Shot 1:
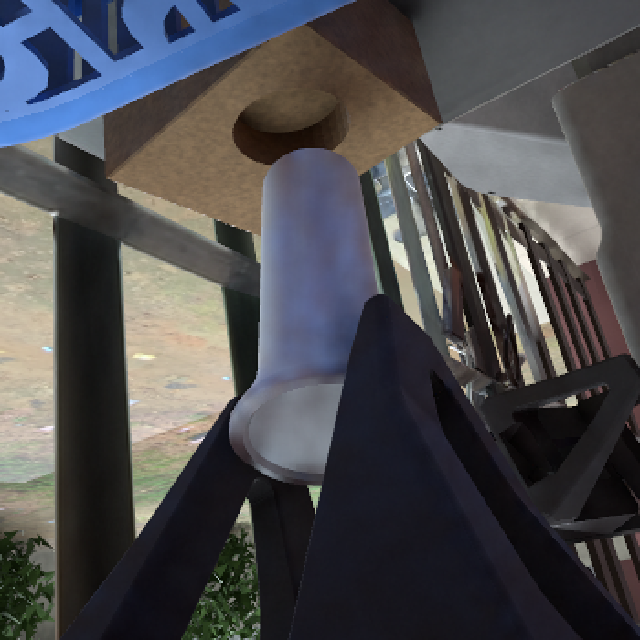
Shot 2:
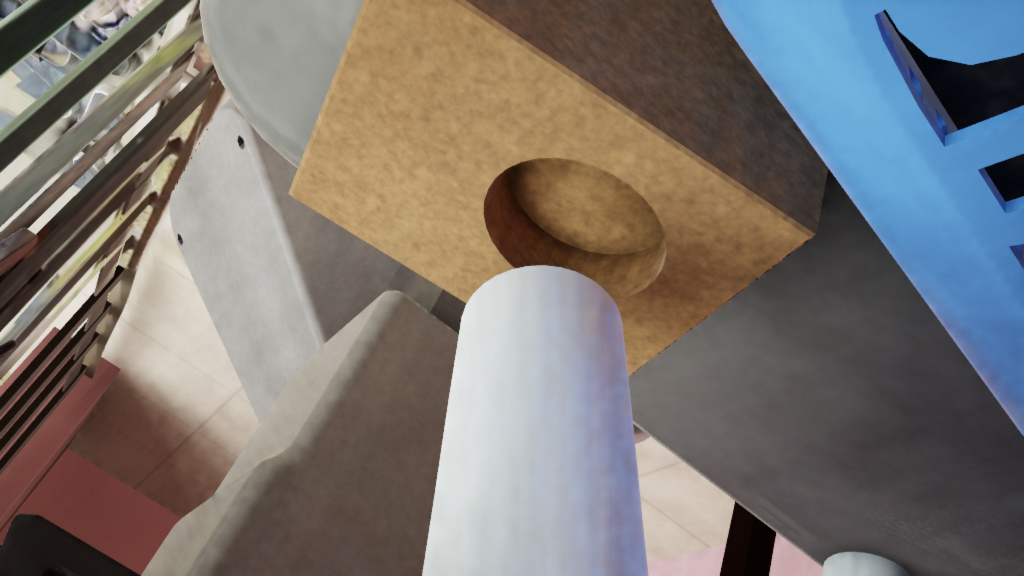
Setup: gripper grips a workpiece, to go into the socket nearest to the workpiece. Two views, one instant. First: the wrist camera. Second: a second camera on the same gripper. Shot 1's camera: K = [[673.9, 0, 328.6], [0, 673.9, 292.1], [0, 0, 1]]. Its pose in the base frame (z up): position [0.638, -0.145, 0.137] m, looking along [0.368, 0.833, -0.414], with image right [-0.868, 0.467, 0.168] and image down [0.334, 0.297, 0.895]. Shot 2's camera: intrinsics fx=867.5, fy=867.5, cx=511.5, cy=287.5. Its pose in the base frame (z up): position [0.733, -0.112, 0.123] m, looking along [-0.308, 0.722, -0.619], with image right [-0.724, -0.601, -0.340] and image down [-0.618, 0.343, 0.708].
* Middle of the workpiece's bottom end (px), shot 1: (311, 188)
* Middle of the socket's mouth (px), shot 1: (292, 130)
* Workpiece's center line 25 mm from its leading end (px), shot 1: (316, 262)
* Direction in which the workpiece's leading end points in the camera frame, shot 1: [-0.06, -0.70, 0.71]
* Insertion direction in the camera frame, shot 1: [-0.17, -0.89, 0.41]
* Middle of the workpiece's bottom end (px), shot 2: (541, 329)
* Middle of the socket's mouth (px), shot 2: (572, 234)
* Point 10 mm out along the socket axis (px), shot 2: (551, 281)
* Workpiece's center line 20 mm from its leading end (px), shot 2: (538, 434)
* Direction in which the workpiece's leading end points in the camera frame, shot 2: [0.04, -0.58, 0.81]
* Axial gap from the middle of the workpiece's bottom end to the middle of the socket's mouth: 17.2 mm
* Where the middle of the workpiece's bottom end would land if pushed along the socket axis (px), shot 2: (578, 244)
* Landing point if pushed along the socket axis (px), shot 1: (300, 128)
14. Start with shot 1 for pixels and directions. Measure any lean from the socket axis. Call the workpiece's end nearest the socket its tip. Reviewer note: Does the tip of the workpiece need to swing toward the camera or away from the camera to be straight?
The tip needs to swing 21° toward the camera.
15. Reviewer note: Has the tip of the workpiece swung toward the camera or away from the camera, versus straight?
The tip has swung 21° away from the camera.
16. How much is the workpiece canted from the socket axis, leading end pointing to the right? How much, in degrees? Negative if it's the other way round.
4
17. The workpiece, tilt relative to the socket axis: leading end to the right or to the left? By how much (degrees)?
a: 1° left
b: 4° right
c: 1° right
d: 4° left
b
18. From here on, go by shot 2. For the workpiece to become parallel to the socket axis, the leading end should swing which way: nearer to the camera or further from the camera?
Nearer
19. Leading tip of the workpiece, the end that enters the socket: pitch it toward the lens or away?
Toward the lens
